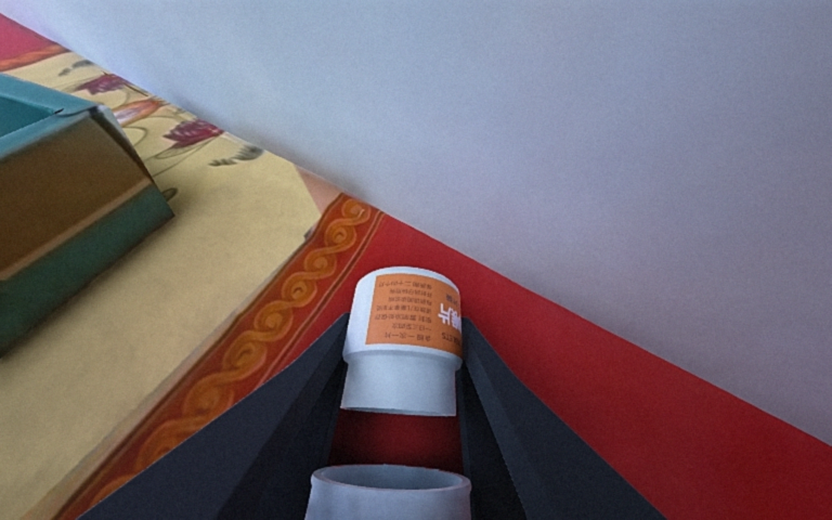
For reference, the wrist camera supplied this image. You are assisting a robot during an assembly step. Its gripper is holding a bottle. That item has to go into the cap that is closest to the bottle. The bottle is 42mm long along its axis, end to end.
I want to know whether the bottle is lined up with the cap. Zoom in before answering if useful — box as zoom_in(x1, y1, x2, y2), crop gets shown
zoom_in(210, 250, 480, 520)
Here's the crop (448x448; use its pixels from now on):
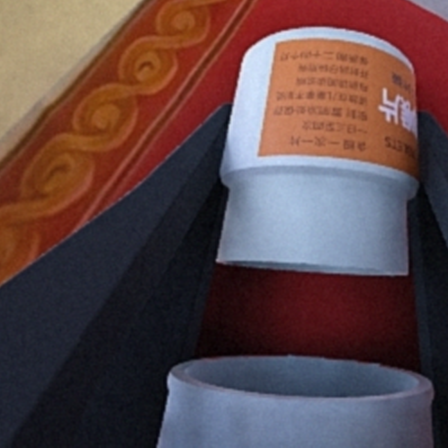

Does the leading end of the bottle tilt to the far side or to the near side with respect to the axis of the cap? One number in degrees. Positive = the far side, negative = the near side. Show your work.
Leading end at [312, 268]
30 mm back along its center line: [324, 115]
If it were straight, that would be at [324, 115]
The difference has a component of 0.1 px to the near side
At about 1.53 px/mm, that's 0.1 / 1.53 = 0.1 mm
Its rear end leans asin(0.1 / 30) = 0° that way
So: 0

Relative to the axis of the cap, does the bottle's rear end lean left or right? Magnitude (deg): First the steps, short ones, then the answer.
Leading end at [312, 268]
30 mm back along its center line: [324, 115]
If it were straight, that would be at [324, 115]
The difference has a component of 0.8 px right
At about 4.39 px/mm, that's 0.8 / 4.39 = 0.2 mm
Its rear end leans asin(0.2 / 30) = 0° that way
So: 0°

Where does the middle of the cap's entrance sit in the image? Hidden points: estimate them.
[303, 372]

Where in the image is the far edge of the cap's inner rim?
[304, 357]

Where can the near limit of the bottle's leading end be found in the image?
[313, 263]

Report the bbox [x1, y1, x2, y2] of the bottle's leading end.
[216, 260, 408, 275]

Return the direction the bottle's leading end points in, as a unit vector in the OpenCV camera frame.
[-0.05, 0.84, -0.55]

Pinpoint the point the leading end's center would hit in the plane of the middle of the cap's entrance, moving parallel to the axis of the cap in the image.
[305, 370]

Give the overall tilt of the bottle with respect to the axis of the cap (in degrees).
0
